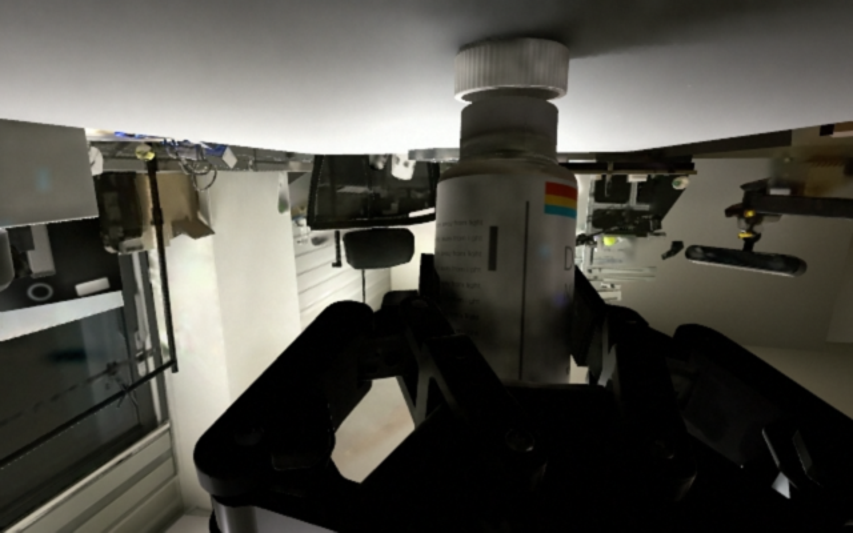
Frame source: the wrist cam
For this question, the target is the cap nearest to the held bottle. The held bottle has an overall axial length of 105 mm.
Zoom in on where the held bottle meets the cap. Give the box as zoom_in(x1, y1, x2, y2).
zoom_in(290, 0, 750, 460)
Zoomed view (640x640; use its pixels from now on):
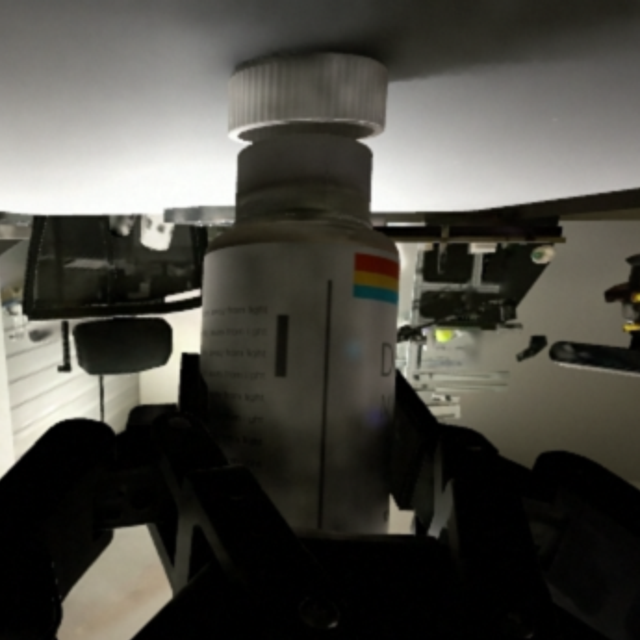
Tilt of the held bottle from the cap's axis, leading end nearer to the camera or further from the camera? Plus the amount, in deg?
11.9° further
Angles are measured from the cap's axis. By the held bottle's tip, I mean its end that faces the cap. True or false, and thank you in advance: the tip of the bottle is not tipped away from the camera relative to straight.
False
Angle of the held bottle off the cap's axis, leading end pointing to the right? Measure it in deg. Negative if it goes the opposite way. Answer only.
0.3
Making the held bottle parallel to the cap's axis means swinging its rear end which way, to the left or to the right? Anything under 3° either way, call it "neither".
neither
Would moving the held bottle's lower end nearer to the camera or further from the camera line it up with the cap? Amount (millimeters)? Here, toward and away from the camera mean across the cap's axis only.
Hard to tell from this view: probably between 7.0 mm nearer and 6.0 mm further. A closer look or another angle would help.
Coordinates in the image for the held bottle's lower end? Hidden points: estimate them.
(303, 159)
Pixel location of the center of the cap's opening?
(304, 134)
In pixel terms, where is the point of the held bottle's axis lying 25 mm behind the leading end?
(299, 254)
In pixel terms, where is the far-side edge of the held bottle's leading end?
(302, 179)
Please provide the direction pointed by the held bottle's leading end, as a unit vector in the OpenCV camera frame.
[0.04, -1.00, -0.01]
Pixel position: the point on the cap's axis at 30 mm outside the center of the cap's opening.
(300, 252)
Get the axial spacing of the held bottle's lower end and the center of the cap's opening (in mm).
6.0
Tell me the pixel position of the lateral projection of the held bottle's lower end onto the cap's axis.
(303, 159)
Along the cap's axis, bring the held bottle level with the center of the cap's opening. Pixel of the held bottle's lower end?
(304, 134)
